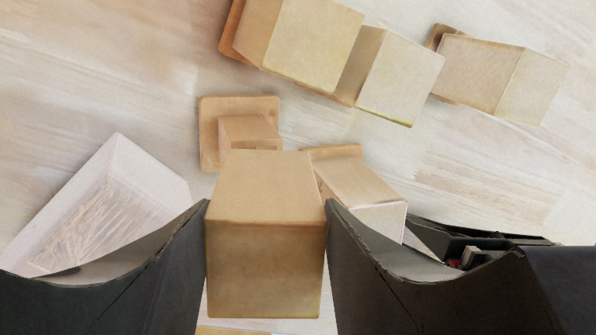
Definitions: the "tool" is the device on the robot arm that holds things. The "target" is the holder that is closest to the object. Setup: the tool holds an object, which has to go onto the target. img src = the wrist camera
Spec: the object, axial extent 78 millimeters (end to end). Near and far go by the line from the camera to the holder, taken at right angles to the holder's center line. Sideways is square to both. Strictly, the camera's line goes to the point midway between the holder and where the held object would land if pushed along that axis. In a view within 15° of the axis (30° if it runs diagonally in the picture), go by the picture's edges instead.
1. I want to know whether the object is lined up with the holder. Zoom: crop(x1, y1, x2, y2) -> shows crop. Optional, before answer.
crop(180, 95, 420, 335)
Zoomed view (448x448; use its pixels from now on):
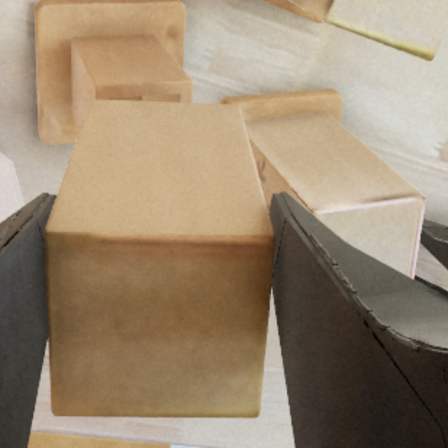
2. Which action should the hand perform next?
Swing the object's tail end 12° to the right and 11° away from the viewer, pivoting on its leading end. Move the object 1.4 mm to the right and 2.4 mm toward the viewer. Then slide it straight on.
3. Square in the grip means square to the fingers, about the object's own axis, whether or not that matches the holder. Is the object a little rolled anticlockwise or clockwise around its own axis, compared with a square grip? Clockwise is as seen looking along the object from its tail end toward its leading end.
Clockwise
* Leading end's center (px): (164, 171)
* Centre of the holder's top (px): (144, 128)
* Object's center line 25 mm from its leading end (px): (162, 209)
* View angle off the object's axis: 23°
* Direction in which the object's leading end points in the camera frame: [-0.06, -0.35, 0.93]
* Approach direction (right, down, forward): [-0.32, -0.40, 0.86]
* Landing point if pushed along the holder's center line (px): (144, 136)
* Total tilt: 16°
